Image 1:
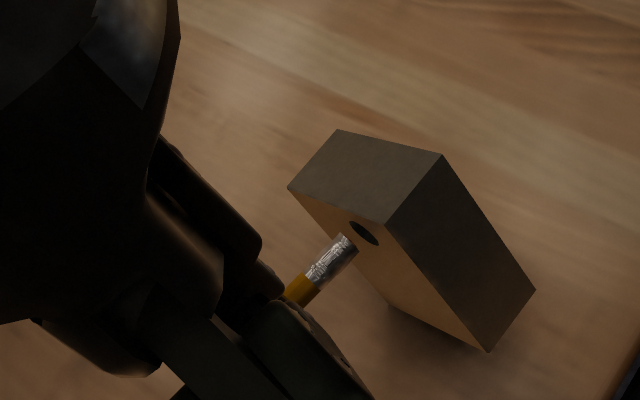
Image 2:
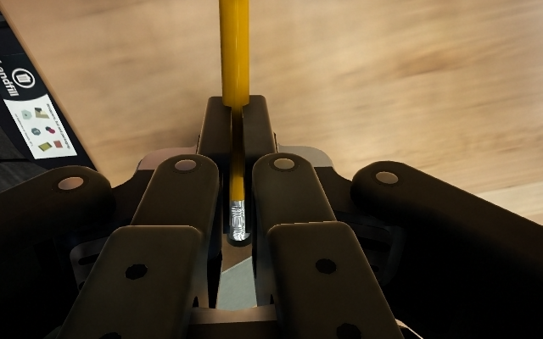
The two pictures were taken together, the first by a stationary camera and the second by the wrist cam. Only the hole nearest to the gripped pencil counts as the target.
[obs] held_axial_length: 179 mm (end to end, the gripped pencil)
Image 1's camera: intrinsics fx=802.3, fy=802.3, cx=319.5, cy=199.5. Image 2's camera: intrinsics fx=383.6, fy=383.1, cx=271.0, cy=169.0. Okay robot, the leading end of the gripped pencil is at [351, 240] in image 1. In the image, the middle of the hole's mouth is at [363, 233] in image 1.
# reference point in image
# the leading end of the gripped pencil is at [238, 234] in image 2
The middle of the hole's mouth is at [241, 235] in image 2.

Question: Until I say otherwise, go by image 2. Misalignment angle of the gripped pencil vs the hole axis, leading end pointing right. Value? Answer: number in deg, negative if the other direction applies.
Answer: -11

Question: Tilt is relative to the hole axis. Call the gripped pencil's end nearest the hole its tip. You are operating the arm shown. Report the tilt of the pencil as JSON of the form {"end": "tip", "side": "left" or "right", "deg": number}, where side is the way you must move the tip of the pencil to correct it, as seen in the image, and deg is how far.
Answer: {"end": "tip", "side": "right", "deg": 11}
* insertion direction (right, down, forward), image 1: [0.63, -0.74, 0.24]
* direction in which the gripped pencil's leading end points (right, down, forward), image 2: [-0.03, 0.87, 0.49]
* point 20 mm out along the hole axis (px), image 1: [319, 287]
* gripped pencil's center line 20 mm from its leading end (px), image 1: [300, 292]
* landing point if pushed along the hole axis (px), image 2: [240, 243]

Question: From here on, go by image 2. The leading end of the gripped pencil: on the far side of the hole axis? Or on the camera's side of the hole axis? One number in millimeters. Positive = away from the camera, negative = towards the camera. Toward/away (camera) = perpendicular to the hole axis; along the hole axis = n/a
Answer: -4

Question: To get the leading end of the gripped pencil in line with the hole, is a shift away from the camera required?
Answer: yes
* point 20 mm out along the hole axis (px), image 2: [230, 192]
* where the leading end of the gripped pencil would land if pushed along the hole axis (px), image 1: [361, 227]
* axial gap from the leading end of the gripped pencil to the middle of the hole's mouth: 5 mm

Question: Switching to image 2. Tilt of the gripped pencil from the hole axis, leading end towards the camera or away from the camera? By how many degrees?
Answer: towards, 6°

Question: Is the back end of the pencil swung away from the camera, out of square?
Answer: Yes

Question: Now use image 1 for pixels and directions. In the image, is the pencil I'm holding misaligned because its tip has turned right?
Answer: Yes

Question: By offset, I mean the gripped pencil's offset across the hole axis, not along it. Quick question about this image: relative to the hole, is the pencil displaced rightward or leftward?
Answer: It's displaced leftward.

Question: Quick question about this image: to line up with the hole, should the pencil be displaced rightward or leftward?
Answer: It should be displaced rightward.
